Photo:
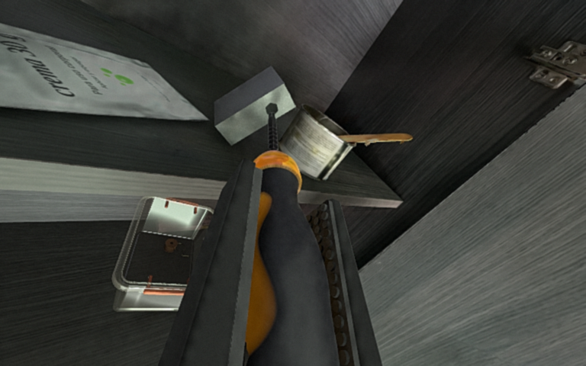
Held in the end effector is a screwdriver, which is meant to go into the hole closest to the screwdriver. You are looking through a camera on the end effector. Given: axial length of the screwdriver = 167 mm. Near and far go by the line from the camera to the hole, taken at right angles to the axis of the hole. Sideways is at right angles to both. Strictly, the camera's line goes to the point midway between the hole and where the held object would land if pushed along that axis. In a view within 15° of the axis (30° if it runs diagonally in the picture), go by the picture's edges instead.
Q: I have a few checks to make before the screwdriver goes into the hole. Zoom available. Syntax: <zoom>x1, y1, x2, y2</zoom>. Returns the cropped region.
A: <zoom>220, 60, 320, 160</zoom>
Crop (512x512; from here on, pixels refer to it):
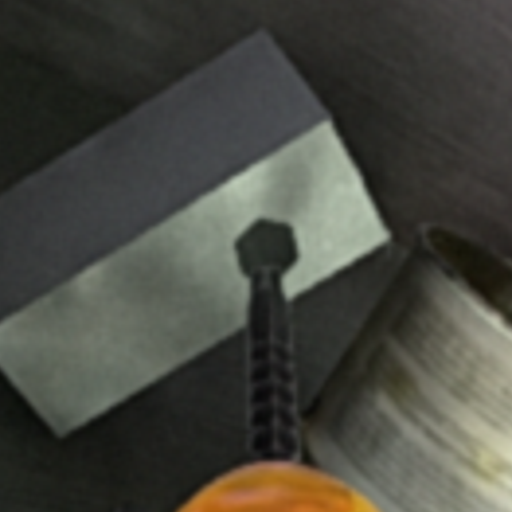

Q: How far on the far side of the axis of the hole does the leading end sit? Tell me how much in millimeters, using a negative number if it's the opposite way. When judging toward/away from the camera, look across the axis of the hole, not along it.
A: 0

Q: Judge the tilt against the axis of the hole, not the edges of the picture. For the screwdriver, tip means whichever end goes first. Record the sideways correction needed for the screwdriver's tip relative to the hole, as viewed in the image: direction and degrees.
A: Left, 10°

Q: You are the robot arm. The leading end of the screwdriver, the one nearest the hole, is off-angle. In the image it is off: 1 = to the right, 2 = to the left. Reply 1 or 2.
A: 1

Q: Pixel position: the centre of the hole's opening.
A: [267, 250]

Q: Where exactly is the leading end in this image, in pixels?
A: [266, 268]

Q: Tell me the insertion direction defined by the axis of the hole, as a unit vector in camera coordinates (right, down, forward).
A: [-0.26, -0.63, 0.73]

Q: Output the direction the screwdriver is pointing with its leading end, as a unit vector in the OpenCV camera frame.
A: [-0.08, -0.66, 0.74]

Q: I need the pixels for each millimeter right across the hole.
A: 6.9

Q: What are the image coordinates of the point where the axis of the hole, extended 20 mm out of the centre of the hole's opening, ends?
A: [296, 310]

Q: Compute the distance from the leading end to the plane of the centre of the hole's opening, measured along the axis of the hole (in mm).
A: 4 mm

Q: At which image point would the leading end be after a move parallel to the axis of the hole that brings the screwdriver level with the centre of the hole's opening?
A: [261, 256]
